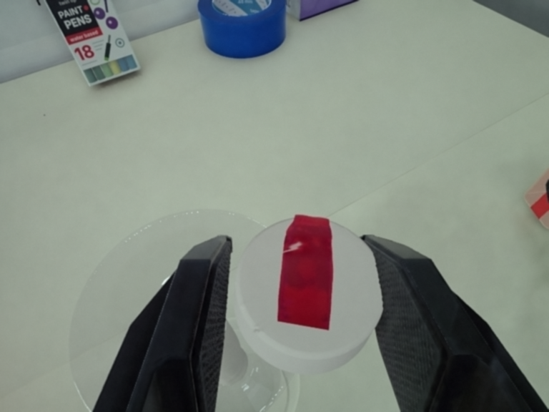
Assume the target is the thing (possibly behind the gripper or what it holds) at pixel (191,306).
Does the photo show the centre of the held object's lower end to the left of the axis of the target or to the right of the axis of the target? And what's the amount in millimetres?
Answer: Right, 32 mm
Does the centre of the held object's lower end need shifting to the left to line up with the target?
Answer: Yes
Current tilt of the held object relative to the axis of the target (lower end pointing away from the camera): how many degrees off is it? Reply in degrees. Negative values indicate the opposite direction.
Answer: 2
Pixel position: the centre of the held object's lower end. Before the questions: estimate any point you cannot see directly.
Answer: (304, 297)
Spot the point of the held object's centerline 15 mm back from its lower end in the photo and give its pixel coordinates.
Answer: (310, 277)
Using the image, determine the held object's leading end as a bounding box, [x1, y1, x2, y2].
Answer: [234, 236, 375, 374]
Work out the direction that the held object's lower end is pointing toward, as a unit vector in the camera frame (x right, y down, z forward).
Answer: [-0.03, 0.56, 0.83]
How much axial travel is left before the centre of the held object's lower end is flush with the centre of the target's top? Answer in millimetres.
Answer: 2 mm
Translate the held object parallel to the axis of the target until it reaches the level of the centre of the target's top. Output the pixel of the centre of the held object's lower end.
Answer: (304, 300)
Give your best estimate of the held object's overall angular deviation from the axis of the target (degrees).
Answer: 4°
